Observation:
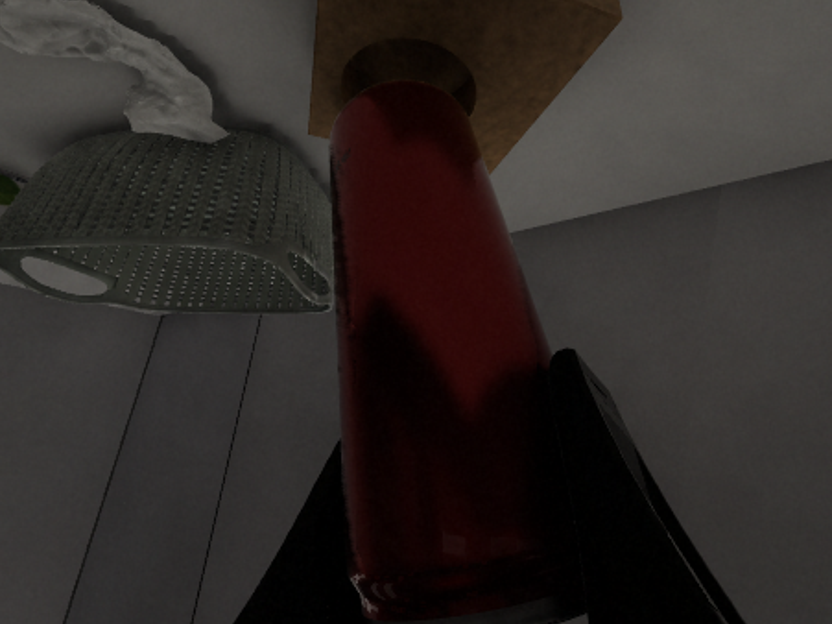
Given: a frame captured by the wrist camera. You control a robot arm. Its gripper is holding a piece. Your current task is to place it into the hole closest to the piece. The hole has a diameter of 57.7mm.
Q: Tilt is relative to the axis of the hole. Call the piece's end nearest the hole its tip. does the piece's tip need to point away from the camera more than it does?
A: no
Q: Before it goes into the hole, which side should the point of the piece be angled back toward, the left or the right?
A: It should be angled back toward the right.
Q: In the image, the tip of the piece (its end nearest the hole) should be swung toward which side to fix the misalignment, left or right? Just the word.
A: right
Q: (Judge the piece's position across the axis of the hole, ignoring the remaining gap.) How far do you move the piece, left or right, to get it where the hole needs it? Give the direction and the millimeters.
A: 2.7 mm right
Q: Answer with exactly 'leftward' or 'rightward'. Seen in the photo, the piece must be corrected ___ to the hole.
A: rightward
